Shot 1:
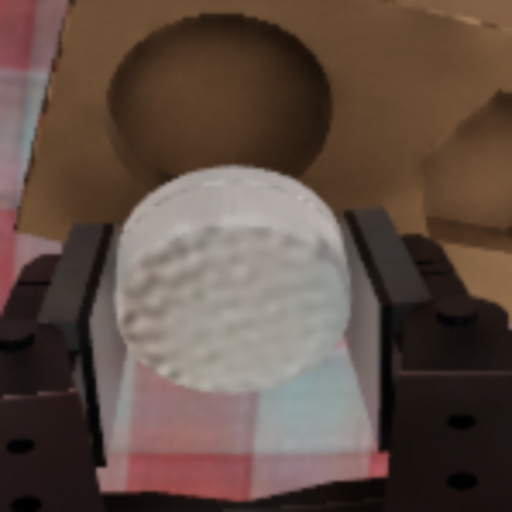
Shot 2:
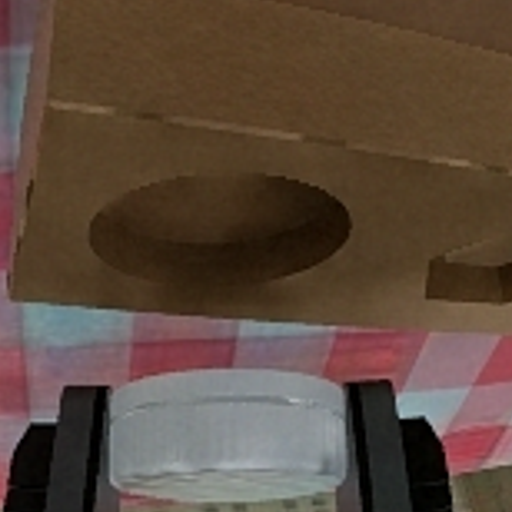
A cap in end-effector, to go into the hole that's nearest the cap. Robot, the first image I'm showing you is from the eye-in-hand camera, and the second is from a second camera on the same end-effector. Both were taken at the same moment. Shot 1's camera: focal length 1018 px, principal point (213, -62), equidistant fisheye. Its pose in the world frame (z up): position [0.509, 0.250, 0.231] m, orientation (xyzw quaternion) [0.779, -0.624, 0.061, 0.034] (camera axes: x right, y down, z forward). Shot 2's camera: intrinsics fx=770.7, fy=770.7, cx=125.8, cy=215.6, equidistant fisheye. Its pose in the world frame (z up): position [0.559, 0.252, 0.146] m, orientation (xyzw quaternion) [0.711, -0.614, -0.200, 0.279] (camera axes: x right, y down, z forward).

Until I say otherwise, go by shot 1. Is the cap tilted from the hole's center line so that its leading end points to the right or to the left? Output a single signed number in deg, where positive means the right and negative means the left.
+1
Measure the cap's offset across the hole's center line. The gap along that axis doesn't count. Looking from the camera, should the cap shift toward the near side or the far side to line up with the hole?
Near side
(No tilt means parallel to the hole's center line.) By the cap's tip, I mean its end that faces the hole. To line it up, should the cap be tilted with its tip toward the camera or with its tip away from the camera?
Tilt it 2° with its tip toward the camera.
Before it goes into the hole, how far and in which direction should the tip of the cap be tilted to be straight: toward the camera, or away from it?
2° toward the camera
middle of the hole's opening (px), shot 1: (218, 116)
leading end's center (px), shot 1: (231, 259)
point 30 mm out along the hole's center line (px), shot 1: (228, 225)
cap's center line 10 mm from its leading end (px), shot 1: (233, 300)
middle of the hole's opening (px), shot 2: (219, 238)
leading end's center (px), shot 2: (227, 401)
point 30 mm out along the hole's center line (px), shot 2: (226, 444)
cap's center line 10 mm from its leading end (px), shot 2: (227, 466)
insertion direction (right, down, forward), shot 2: [0.01, -0.89, 0.45]
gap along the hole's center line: 20.9 mm
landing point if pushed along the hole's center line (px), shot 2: (223, 275)
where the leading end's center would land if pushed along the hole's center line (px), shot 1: (224, 183)
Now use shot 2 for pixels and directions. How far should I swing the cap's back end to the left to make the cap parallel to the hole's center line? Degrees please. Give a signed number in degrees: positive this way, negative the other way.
-1
